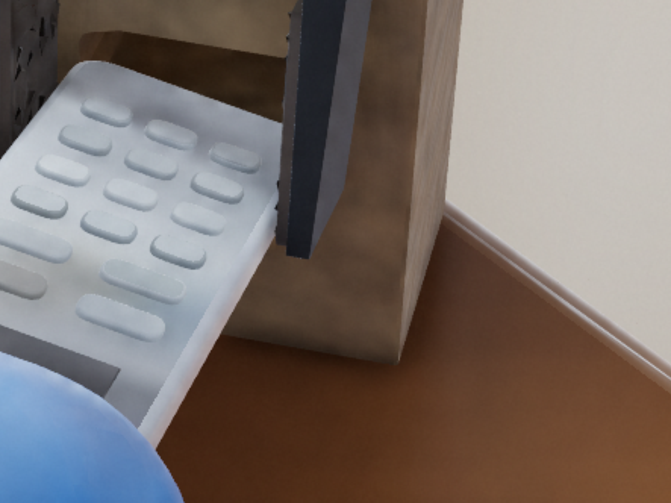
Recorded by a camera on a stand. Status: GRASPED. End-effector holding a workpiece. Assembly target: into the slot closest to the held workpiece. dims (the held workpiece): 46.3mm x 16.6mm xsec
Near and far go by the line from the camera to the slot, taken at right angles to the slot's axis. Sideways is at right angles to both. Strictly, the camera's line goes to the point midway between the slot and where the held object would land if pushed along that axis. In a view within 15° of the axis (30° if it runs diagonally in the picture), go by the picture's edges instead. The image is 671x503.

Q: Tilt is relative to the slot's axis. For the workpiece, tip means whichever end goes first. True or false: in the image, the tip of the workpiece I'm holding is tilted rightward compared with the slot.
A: True

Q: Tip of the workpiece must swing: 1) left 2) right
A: 1

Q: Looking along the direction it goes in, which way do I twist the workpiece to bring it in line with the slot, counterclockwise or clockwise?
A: Twist it 11° counterclockwise.

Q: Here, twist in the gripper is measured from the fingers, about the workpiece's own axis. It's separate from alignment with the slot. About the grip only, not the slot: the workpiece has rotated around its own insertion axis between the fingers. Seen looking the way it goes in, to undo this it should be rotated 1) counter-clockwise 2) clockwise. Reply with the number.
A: 1

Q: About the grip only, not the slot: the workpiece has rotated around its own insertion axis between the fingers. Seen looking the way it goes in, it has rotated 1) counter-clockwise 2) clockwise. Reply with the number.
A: 2

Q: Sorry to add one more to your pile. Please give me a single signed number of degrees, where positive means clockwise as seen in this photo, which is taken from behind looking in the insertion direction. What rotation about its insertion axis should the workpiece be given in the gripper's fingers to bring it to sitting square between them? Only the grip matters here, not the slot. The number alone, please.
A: -11

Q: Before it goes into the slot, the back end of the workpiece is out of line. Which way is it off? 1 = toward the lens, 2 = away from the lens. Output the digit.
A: 1

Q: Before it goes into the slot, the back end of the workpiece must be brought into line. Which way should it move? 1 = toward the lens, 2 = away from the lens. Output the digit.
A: 2

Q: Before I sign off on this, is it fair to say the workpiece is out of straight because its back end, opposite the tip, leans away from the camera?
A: No
